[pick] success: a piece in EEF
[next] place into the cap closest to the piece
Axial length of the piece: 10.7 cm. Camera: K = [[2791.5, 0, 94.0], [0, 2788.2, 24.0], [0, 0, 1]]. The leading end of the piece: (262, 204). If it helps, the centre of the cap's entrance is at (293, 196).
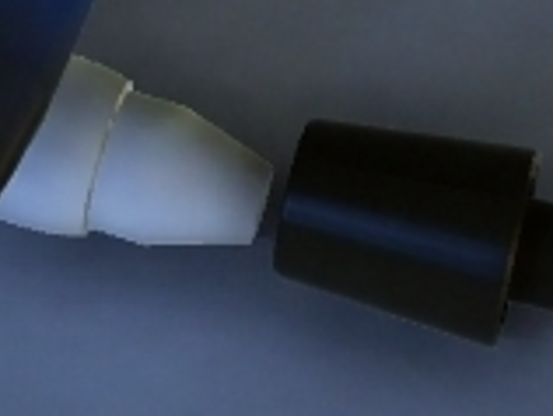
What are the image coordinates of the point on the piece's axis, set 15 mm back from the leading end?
(118, 161)
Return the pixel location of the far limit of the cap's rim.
(301, 198)
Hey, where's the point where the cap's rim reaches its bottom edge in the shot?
(277, 269)
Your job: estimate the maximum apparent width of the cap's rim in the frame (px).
149
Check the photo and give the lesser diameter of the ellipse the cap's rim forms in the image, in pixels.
17
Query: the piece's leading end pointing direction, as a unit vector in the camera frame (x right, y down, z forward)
[0.95, 0.28, -0.14]
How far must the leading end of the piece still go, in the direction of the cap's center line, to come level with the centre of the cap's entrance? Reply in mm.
3 mm
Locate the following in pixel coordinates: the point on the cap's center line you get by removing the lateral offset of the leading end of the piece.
(263, 189)
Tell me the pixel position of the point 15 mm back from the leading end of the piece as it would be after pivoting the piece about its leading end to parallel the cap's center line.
(117, 170)
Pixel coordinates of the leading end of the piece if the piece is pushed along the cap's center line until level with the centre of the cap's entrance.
(292, 211)
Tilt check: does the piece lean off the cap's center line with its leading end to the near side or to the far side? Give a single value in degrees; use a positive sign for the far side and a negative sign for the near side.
3
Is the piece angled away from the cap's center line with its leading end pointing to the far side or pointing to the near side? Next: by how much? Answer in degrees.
3° to the far side
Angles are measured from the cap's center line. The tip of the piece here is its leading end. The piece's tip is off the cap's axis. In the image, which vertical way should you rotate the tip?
Up
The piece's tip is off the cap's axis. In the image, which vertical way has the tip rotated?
Down
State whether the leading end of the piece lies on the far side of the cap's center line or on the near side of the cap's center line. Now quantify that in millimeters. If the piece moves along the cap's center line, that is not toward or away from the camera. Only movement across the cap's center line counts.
Hard to tell from this view: somewhere between 1 mm to the near side and 12 mm to the far side. I'd look again from closer, or from another side.
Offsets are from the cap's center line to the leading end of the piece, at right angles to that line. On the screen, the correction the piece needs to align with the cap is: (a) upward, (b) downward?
(a) upward
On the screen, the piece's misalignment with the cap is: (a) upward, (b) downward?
(b) downward
